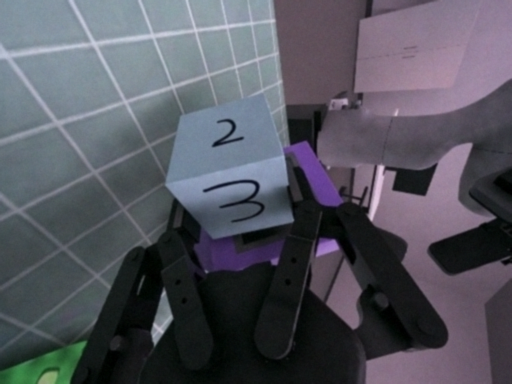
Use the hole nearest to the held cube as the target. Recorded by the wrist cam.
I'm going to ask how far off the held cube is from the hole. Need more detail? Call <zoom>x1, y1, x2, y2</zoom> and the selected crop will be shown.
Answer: <zoom>180, 90, 380, 290</zoom>
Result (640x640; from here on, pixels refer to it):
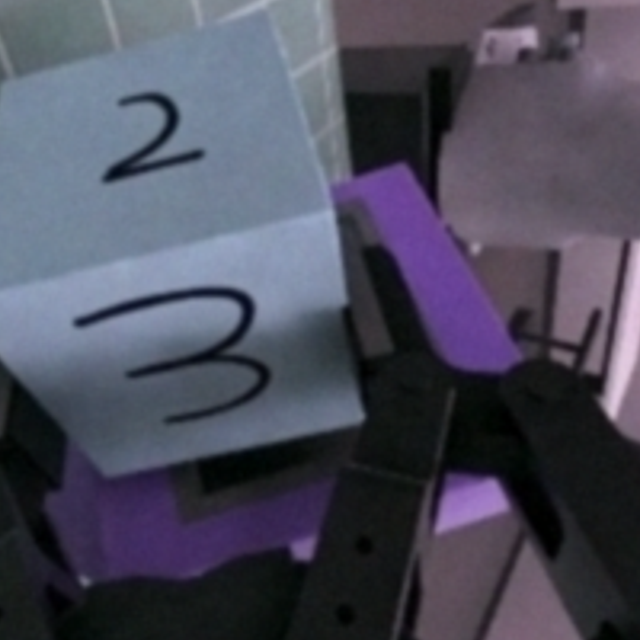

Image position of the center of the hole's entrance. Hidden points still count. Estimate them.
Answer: (282, 340)

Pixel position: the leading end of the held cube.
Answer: (218, 339)

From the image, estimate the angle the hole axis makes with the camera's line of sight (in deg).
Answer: 32 deg

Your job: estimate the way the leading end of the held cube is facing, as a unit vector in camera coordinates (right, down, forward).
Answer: [0.21, 0.60, 0.77]

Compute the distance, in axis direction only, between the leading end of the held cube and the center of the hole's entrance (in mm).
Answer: 6 mm

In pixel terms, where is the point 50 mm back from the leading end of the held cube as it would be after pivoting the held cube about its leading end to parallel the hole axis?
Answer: (168, 219)

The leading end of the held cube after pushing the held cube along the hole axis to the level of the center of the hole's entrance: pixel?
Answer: (223, 350)

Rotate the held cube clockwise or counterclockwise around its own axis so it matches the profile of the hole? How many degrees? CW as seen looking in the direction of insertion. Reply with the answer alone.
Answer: Counterclockwise, 7 deg

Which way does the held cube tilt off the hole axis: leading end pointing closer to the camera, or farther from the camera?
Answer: Closer

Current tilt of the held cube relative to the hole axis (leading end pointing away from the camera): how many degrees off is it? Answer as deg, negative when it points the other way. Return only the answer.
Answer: -6

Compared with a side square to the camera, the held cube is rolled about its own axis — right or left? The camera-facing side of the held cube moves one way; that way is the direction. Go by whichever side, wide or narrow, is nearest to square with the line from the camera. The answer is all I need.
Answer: Left
